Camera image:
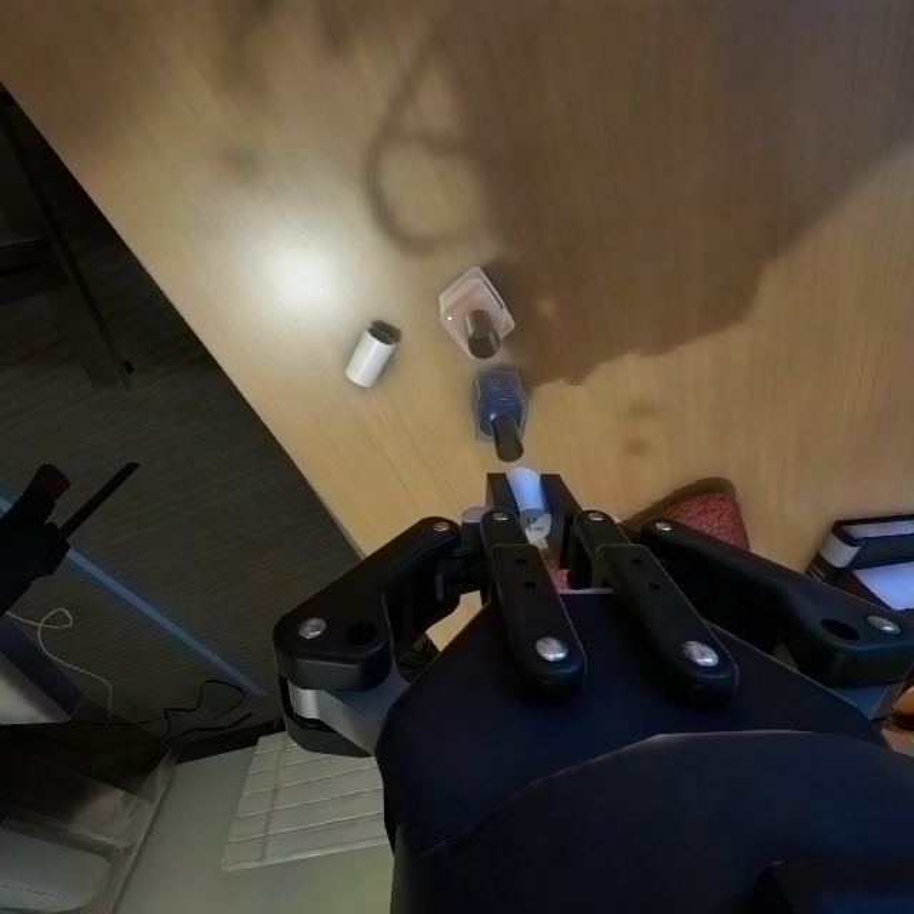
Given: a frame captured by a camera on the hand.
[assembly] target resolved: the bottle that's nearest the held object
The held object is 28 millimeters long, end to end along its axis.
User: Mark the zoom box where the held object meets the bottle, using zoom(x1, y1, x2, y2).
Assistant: zoom(430, 400, 600, 570)
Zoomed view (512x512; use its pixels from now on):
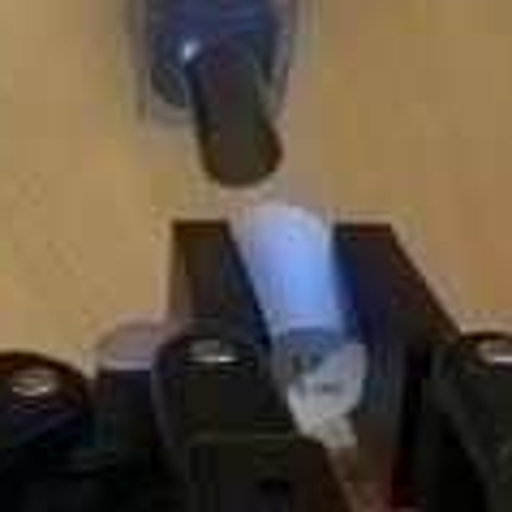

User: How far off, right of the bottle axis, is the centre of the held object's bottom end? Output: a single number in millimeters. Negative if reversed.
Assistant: +0.3

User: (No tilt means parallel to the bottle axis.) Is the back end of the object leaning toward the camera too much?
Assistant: Yes

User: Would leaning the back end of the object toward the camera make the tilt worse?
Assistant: Yes

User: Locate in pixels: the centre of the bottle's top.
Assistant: (241, 154)

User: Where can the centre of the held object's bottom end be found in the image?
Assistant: (271, 254)

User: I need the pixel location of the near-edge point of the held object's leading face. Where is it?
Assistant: (258, 205)

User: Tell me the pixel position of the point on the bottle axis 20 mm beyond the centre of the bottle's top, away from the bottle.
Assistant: (263, 231)

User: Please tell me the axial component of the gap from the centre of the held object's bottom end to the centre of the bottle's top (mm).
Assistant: 23.4 mm

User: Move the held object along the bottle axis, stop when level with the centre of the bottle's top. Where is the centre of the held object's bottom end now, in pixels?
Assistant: (246, 162)
